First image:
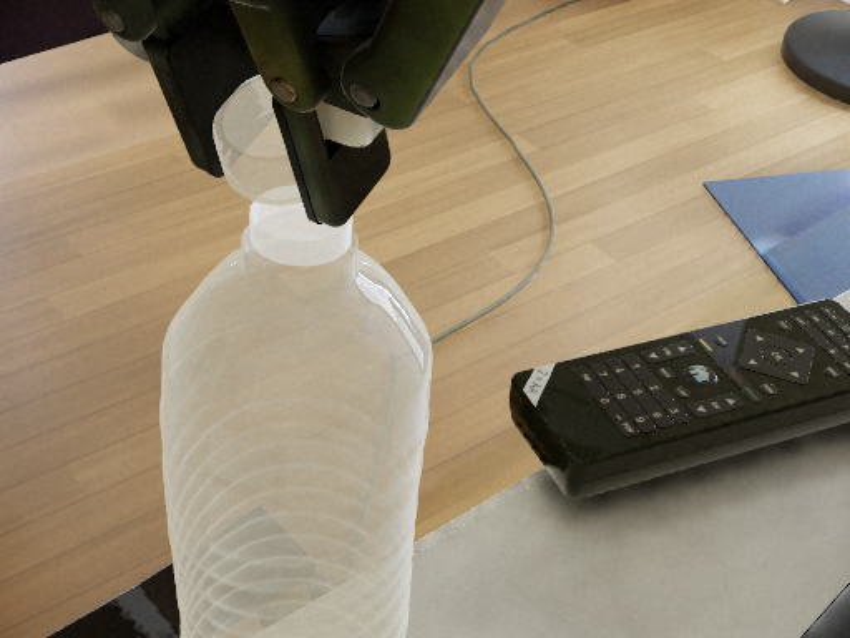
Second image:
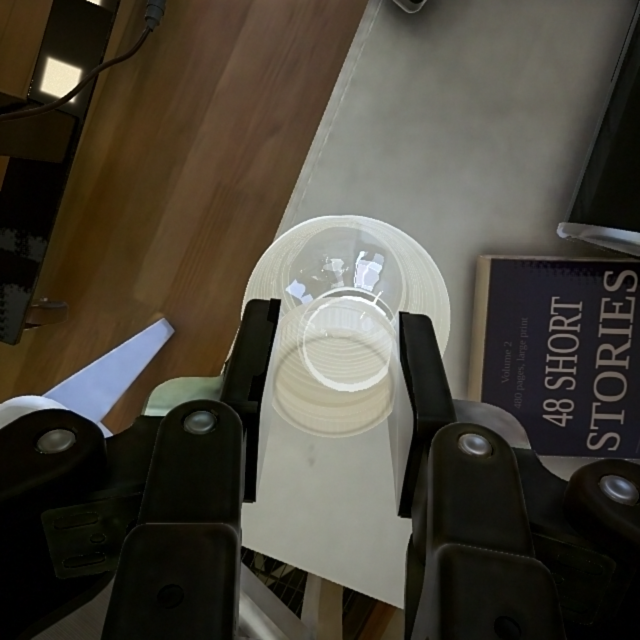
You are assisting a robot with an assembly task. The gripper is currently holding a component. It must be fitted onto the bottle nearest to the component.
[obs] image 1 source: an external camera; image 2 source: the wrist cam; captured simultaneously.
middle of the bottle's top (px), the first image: [301, 211]
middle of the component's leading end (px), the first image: [288, 153]
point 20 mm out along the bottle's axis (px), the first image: [302, 128]
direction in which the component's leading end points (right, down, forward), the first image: [0.12, 0.55, 0.83]
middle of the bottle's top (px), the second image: [349, 346]
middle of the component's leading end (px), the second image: [334, 355]
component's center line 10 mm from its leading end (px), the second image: [333, 383]
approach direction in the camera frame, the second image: [0.02, -0.15, 0.99]
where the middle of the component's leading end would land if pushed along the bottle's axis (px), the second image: [334, 343]
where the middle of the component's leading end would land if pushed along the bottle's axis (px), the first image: [288, 205]
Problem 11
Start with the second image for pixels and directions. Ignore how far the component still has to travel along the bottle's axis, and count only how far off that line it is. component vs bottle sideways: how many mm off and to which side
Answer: 3.6 mm, left
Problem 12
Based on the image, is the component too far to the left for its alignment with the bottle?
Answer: Yes
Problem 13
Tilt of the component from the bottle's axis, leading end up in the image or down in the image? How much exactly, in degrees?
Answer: up, 22°
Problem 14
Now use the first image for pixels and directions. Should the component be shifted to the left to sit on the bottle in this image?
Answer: No
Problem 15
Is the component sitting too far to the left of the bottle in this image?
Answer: Yes
